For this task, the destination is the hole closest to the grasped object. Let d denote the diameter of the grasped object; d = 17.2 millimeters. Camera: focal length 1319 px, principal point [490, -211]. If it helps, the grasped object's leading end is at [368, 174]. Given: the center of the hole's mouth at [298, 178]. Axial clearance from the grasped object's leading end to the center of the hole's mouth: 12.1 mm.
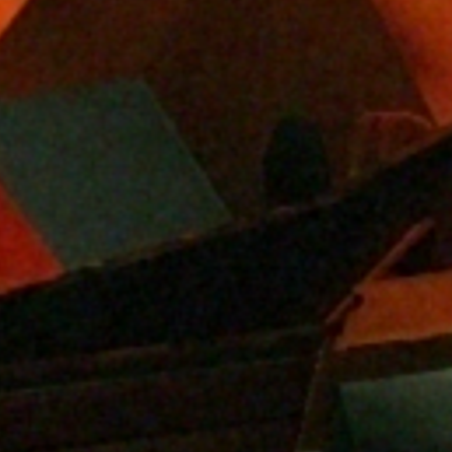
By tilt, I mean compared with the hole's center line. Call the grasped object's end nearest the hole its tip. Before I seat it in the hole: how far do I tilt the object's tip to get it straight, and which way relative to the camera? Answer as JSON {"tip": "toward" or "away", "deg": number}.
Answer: {"tip": "away", "deg": 6}
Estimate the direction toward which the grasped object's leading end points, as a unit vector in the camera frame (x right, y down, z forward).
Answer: [-0.95, 0.12, 0.29]
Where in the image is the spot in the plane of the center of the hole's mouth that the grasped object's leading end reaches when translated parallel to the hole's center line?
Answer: [297, 181]
